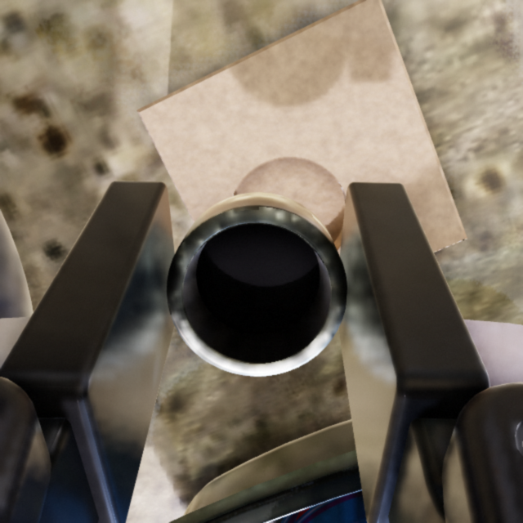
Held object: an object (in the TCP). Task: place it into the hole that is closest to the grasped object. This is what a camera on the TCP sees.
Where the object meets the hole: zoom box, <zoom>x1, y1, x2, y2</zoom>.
<zoom>60, 40, 380, 360</zoom>
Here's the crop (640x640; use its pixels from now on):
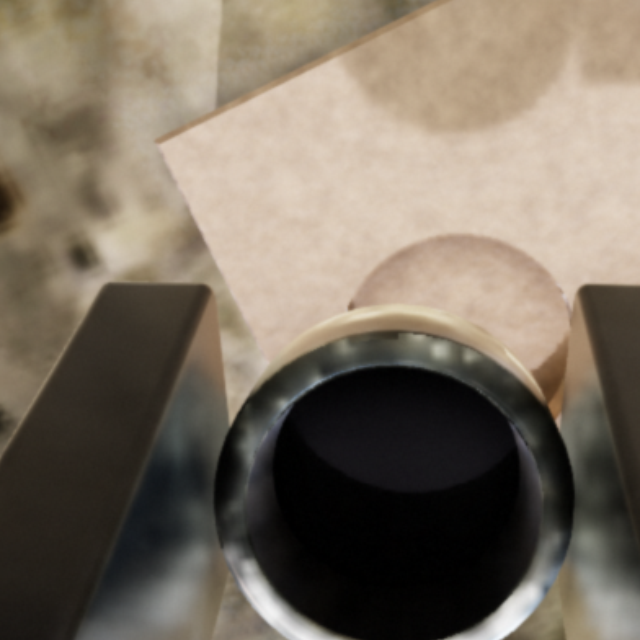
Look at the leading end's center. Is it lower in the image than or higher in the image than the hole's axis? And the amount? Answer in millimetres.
Lower, 1.2 mm
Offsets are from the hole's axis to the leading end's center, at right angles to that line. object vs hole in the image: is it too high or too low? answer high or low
low
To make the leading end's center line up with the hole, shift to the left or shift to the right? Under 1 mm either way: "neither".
Right
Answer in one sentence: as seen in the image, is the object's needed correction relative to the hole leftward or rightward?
Its needed correction is rightward.
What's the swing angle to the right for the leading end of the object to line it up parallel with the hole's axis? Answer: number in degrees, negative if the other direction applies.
0
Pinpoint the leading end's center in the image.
[397, 461]
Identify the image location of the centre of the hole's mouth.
[458, 355]
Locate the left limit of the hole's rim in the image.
[338, 354]
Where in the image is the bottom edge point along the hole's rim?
[456, 469]
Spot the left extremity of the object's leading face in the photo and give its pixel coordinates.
[238, 460]
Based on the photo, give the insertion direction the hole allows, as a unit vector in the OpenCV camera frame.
[0.02, -0.29, 0.96]
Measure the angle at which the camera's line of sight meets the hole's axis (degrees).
13 deg
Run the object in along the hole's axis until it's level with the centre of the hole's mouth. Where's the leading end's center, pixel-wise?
[405, 365]
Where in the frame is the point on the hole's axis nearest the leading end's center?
[469, 446]
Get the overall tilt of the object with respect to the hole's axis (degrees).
0 deg
